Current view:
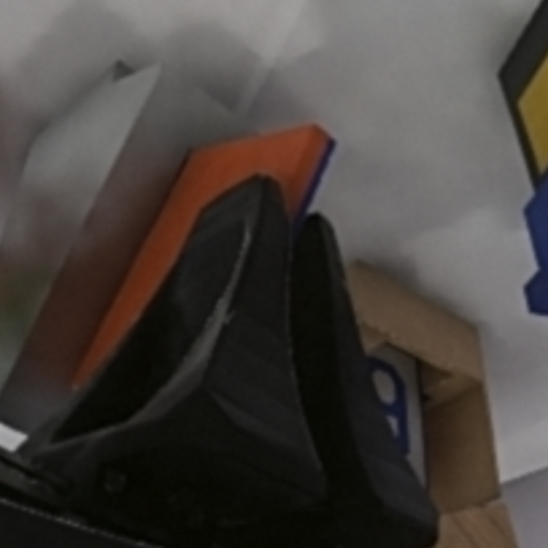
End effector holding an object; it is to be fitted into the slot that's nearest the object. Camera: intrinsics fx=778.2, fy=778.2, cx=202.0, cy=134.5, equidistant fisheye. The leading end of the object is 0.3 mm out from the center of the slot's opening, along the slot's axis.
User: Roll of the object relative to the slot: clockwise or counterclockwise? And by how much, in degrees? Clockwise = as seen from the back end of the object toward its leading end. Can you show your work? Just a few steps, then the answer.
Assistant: Across its leading end, its midline runs from (82,392) to (203,157)
Matched to the slot, that would run from (87,395) to (199,154)
So it's rolled about 2° clockwise
Answer: Clockwise, 2°

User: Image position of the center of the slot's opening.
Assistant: (143,281)

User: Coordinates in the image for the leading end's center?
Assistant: (145,270)

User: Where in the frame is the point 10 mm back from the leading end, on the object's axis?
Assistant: (165,270)

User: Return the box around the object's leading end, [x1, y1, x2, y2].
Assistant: [69, 149, 213, 399]

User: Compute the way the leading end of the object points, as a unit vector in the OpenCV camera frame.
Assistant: [-0.55, 0.14, 0.83]

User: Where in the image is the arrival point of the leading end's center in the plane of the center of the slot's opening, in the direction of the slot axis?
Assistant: (144,270)
